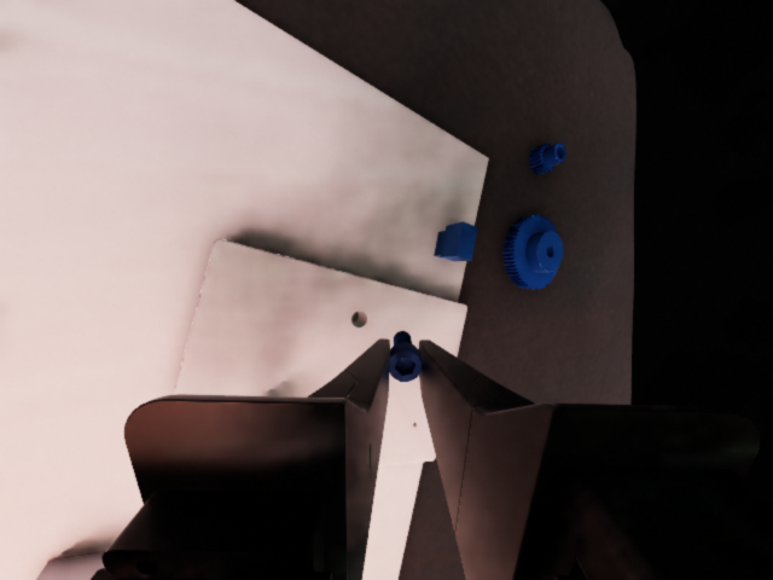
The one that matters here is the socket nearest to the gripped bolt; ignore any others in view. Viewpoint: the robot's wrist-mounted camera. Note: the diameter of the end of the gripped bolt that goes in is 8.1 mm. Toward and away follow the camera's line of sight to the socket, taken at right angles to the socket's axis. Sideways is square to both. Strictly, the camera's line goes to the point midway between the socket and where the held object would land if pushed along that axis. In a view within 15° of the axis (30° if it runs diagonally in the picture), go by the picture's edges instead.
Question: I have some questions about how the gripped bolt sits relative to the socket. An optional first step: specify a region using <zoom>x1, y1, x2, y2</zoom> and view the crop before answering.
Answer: <zoom>290, 260, 460, 430</zoom>
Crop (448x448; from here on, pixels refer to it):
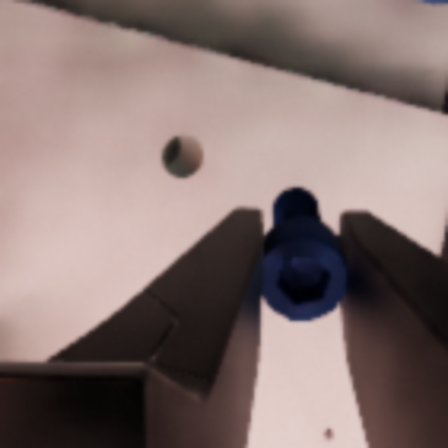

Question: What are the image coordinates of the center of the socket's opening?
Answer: (183, 156)

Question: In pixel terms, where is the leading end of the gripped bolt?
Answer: (295, 208)

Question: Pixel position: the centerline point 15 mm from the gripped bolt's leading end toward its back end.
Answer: (299, 241)

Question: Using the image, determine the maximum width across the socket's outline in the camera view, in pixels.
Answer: 43 px

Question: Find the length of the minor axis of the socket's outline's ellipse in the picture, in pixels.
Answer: 39 px

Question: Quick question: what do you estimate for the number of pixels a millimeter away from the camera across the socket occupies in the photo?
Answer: 4.4

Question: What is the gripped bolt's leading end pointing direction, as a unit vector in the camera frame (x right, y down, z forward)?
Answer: [0.02, -0.18, 0.98]

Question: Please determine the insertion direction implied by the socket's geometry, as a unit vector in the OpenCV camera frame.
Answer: [-0.44, -0.05, 0.89]

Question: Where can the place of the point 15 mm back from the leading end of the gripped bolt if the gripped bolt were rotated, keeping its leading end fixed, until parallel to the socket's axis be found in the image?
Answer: (342, 228)

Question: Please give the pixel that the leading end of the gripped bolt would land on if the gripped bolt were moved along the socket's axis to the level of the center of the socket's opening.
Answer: (223, 176)

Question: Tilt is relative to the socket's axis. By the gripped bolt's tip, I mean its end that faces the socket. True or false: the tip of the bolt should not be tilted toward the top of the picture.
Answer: True

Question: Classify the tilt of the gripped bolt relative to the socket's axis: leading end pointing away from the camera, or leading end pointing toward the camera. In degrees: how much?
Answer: away, 22.3°

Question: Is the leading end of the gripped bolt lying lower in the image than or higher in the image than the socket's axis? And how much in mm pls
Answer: lower, 0.6 mm

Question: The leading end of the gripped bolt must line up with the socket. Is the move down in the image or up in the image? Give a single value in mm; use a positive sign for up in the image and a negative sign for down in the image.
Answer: +0.6

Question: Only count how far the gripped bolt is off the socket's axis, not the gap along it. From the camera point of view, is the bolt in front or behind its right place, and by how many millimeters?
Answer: Behind, 10.3 mm

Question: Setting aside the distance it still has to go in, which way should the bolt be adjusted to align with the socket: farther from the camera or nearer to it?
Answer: Nearer
